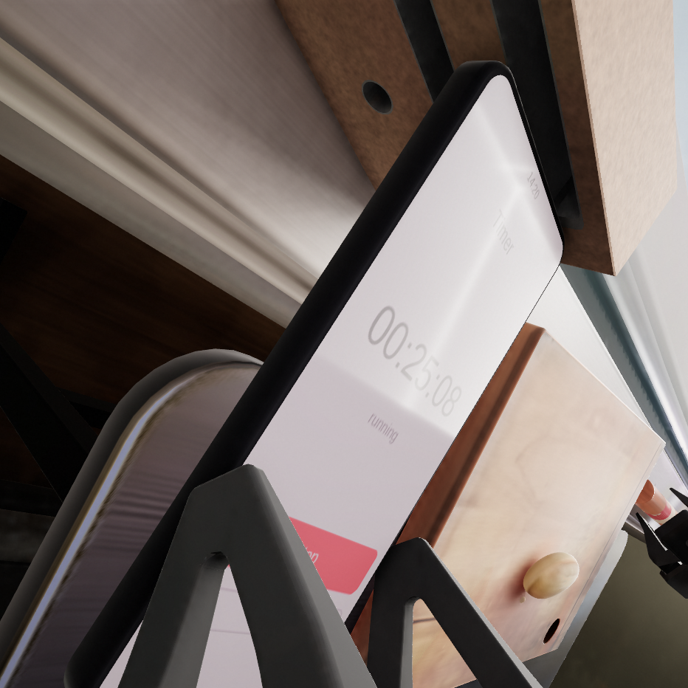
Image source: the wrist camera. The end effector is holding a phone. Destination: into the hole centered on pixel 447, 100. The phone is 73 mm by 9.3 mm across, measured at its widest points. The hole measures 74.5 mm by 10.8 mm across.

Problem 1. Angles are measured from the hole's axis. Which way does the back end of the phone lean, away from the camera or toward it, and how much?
Away from the camera, 4 degrees.

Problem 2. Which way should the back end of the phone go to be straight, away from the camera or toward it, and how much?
Toward the camera, 4 degrees.

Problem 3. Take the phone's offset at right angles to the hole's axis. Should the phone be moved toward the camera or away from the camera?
away from the camera

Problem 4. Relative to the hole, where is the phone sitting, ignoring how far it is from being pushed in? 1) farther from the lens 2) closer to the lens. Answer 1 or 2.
2

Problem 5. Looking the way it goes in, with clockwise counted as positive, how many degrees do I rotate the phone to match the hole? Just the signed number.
-2

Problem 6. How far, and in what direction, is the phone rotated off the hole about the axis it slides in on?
2 degrees clockwise

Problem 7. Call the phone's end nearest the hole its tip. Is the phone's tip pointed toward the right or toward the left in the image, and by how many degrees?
Toward the left, 6°

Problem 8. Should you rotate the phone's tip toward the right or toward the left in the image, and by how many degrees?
Toward the right, 6°

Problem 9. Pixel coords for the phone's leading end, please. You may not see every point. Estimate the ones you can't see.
(528, 163)

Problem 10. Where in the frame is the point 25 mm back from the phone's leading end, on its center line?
(479, 242)

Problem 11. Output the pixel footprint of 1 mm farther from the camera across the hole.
2.5

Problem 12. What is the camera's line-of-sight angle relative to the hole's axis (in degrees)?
53

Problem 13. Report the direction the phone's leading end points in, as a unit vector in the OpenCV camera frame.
[0.53, -0.84, 0.10]

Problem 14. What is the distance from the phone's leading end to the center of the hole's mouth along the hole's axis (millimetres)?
4.8

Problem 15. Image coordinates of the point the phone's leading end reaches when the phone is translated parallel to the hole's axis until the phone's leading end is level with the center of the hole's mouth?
(538, 150)

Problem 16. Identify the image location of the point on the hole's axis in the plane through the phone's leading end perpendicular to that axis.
(437, 112)
